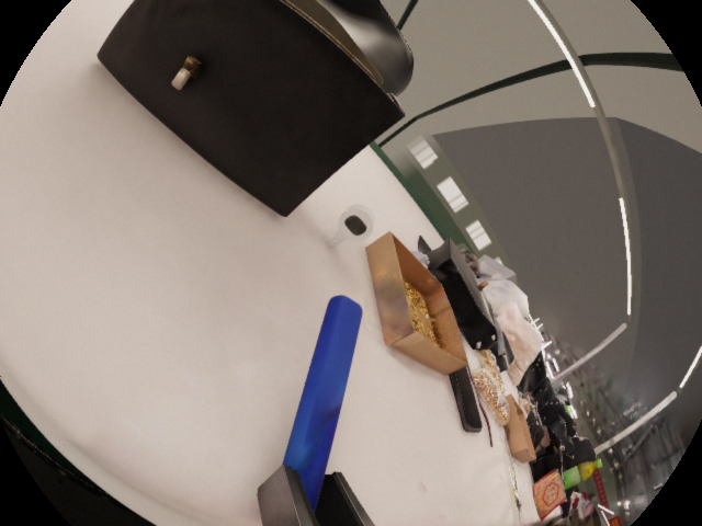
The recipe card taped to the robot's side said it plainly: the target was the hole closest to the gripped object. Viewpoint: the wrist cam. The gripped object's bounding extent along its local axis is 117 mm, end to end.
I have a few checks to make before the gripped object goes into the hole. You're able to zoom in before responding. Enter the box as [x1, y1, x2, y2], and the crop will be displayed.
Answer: [220, 200, 490, 470]
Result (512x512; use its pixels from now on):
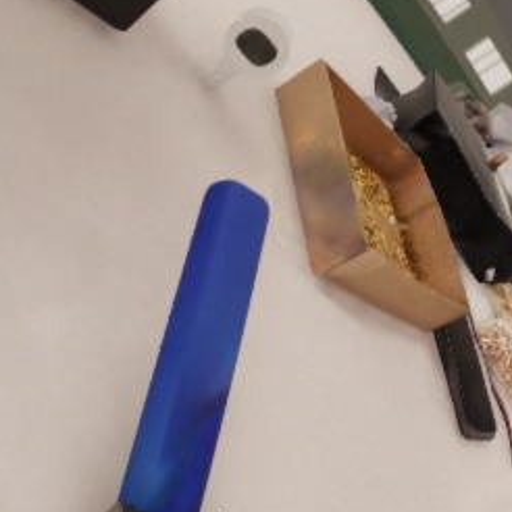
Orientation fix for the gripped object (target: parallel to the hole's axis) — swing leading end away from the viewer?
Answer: yes
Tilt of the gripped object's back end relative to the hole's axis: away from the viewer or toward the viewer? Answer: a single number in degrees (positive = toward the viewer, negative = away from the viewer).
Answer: -27
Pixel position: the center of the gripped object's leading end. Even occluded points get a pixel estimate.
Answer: [240, 188]
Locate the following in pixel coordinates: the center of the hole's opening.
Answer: [256, 47]
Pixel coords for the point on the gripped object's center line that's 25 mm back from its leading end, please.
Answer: [220, 268]
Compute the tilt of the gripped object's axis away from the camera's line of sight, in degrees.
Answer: 62
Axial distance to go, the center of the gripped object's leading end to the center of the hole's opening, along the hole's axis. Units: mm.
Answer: Can't tell exactly from this far: about 99 to 125 mm. A closer look would help.
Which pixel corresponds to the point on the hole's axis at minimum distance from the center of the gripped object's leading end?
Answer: [201, 176]
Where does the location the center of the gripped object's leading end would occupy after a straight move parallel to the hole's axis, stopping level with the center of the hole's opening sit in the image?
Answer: [279, 54]
